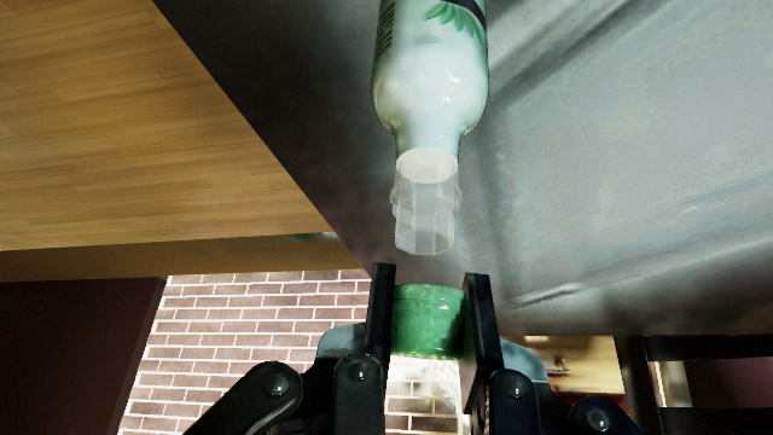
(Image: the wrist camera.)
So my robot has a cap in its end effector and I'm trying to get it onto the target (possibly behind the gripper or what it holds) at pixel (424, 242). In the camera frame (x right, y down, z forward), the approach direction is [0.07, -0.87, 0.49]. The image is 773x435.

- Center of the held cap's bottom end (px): (427, 292)
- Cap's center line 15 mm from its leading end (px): (424, 340)
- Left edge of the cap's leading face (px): (387, 289)
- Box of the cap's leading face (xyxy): [387, 283, 467, 299]
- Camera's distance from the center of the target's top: 16.4 cm
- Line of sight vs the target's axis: 64°
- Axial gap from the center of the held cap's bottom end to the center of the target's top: 18 mm
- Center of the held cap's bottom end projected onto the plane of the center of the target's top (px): (429, 240)
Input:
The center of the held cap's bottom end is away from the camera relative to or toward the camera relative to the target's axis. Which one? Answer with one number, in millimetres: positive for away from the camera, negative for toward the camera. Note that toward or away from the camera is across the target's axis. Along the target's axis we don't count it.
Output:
-2
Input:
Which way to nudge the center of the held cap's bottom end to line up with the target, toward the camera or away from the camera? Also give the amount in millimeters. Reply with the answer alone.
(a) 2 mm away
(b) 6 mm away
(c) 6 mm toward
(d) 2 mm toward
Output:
a
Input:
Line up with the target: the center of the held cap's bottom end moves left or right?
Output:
Left
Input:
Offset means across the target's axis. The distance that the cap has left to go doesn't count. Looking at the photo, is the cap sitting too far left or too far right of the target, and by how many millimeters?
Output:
Too far right, 2 mm
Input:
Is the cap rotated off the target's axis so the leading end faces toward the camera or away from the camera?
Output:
Toward
